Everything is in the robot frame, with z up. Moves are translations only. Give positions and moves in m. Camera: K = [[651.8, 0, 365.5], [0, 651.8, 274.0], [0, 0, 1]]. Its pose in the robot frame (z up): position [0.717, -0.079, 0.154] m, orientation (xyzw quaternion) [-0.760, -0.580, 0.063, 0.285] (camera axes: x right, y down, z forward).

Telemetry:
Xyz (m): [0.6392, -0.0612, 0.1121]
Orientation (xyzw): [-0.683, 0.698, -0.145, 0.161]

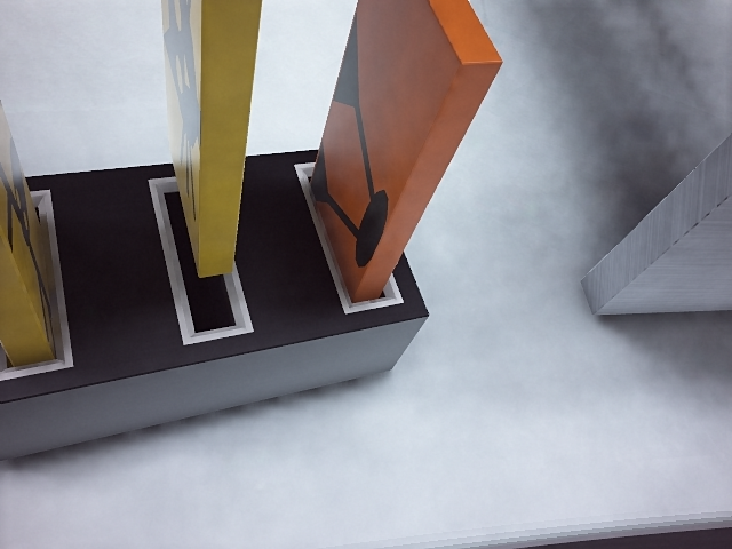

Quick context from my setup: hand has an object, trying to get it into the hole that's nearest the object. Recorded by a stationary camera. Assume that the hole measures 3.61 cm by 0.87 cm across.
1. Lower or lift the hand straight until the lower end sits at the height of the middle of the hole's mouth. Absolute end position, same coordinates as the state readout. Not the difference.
[0.6392, -0.0612, 0.1073]
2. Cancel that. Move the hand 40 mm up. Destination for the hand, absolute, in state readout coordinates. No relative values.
[0.6392, -0.0612, 0.1521]
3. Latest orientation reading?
[-0.683, 0.698, -0.145, 0.161]
